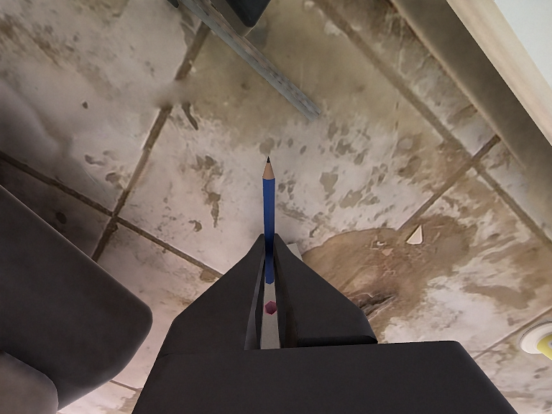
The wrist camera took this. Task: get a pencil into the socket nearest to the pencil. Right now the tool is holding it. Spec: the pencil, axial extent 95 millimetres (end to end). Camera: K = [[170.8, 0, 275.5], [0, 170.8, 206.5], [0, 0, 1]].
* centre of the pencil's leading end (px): (269, 280)
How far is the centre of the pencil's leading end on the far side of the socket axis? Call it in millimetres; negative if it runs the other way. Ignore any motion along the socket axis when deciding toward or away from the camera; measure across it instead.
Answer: 1.2
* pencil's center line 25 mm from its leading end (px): (269, 257)
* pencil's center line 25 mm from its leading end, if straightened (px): (263, 258)
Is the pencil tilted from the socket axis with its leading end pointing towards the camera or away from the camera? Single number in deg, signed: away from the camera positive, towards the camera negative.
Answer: 0
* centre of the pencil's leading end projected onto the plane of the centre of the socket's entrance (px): (276, 304)
